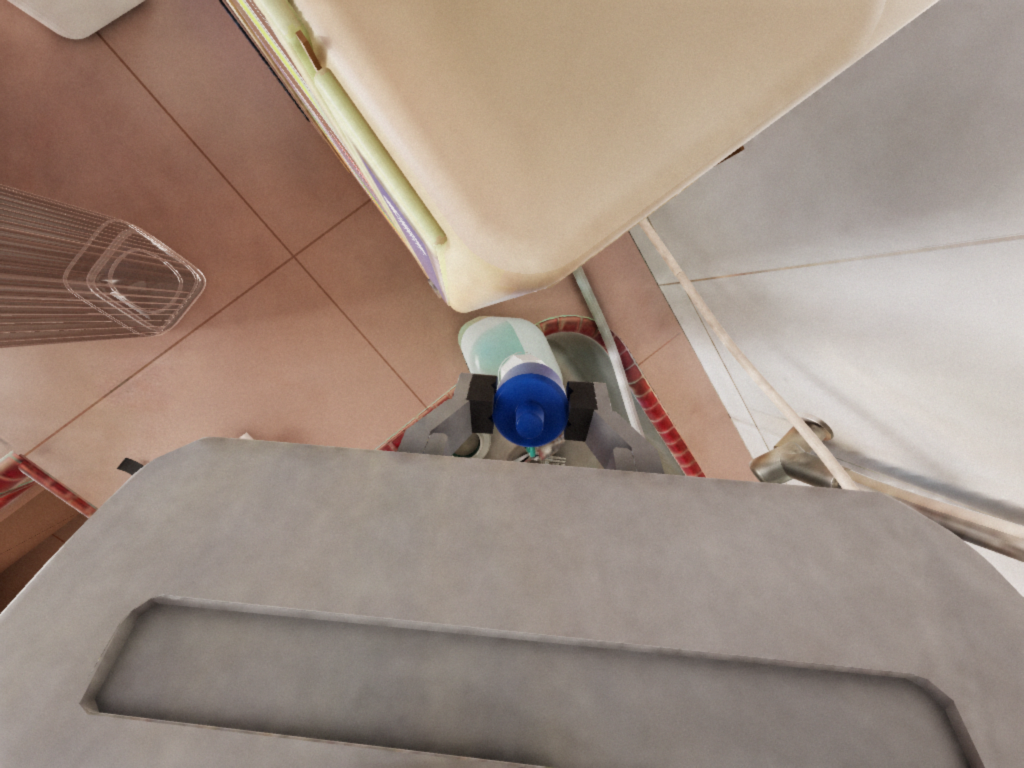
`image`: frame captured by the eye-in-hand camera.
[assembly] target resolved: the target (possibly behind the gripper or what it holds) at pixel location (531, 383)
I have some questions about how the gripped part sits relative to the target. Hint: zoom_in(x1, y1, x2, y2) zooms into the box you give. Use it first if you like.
zoom_in(470, 320, 610, 460)
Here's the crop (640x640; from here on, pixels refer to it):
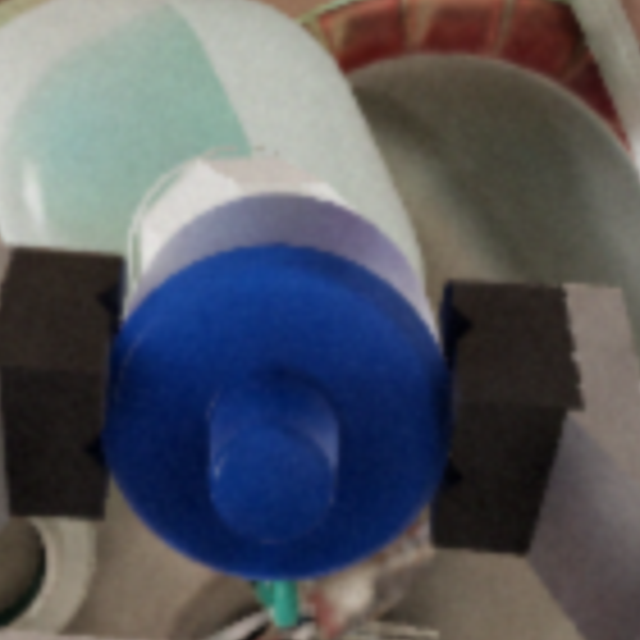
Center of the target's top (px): (282, 292)
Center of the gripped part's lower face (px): (279, 339)
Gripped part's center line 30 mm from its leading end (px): (273, 448)
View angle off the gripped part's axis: 16°
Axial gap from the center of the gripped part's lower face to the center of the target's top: 7.0 mm
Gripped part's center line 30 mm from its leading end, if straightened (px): (374, 429)
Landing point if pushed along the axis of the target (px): (262, 323)

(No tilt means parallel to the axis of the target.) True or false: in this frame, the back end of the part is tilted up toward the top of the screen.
False

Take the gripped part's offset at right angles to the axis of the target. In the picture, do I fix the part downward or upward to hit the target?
Fix it upward in the picture.

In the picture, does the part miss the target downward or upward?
It misses downward in the picture.
